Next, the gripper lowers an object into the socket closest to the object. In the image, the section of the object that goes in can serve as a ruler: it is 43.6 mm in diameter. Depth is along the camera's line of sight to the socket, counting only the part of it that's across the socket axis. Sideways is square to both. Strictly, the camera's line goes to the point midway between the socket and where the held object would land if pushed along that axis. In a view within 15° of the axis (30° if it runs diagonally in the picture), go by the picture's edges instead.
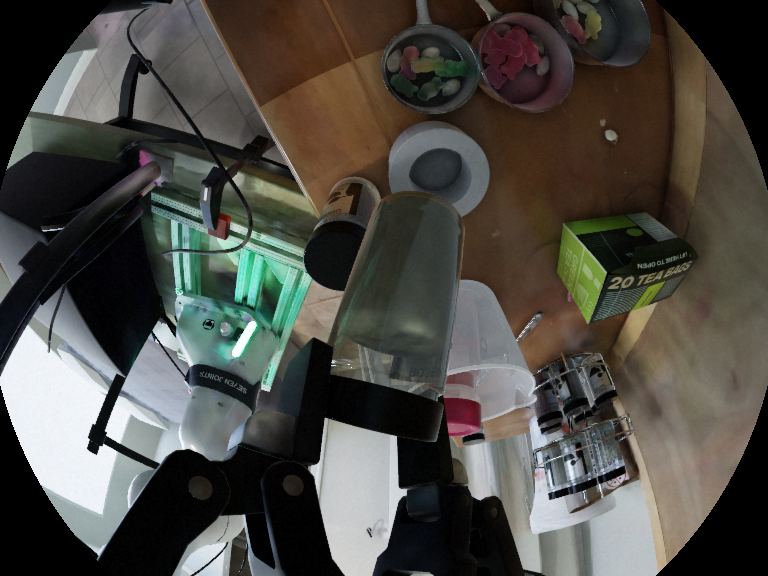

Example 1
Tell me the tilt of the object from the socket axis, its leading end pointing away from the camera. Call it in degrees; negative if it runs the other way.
-12

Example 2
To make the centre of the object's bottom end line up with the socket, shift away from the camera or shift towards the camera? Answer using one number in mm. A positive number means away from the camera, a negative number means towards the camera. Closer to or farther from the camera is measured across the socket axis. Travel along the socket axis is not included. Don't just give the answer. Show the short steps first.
Leading end at (418, 224), socket at (440, 178)
Gap along the axis ≈ 68.3 mm
Pushed straight in, it lands at (408, 175)
Its miss has a component of 12.7 px towards the camera
Scale that way ≈ 1.34 px/mm
Offset = 12.7 / 1.34 = 9.5 mm
=> 9.5

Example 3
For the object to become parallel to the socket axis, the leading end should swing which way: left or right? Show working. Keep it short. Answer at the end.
Leading end at (418, 224)
50 mm back along its center line: (395, 322)
If it were straight, that would be at (430, 302)
The difference has a component of 43.7 px left
At about 2.82 px/mm, that's 43.7 / 2.82 = 15.5 mm
Its back end leans asin(15.5 / 50) = 18° that way, so its leading end points right
=> left
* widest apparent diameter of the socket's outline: 63 px
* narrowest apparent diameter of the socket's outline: 58 px
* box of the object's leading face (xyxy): [373, 188, 464, 253]
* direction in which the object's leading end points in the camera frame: [0.23, -0.85, 0.48]
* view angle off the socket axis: 23°
